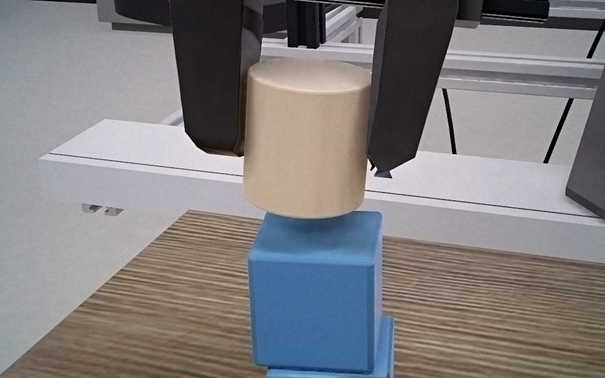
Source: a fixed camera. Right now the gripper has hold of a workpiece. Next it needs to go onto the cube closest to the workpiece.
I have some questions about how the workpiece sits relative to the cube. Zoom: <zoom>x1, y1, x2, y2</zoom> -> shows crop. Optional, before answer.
<zoom>170, 0, 470, 300</zoom>
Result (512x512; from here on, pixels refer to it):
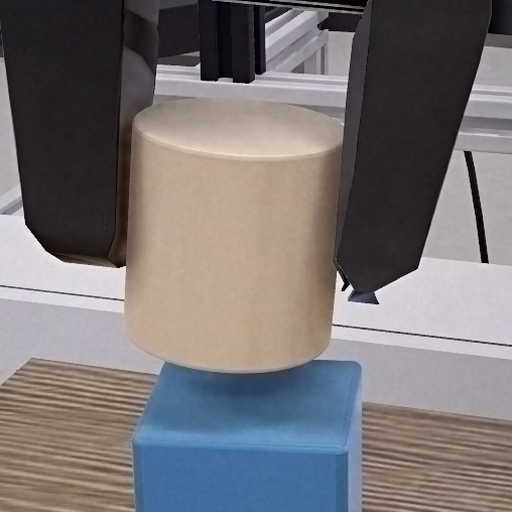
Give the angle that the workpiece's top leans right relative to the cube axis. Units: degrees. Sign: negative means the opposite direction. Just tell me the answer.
5
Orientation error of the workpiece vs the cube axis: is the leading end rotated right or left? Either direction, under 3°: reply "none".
Left
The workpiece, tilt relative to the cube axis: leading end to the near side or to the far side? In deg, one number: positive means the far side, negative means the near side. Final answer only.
-1
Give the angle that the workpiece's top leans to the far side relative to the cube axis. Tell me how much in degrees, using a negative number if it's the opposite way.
1
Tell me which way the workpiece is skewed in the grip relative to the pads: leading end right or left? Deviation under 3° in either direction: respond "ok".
ok
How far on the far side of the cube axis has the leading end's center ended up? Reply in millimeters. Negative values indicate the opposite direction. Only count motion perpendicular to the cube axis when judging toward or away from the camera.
1.5
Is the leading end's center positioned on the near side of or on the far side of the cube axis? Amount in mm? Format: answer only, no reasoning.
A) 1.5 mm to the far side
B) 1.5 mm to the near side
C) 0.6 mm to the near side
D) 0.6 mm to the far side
A
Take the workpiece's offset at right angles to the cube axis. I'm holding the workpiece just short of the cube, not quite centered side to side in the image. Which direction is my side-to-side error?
Leftward.
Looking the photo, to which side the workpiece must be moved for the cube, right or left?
Right
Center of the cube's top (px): (250, 396)
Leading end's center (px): (226, 332)
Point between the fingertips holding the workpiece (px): (228, 277)
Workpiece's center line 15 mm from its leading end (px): (234, 230)
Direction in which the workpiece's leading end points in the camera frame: [-0.06, 0.93, 0.37]
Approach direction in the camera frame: [0.03, 0.92, 0.39]
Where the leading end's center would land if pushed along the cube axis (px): (228, 392)
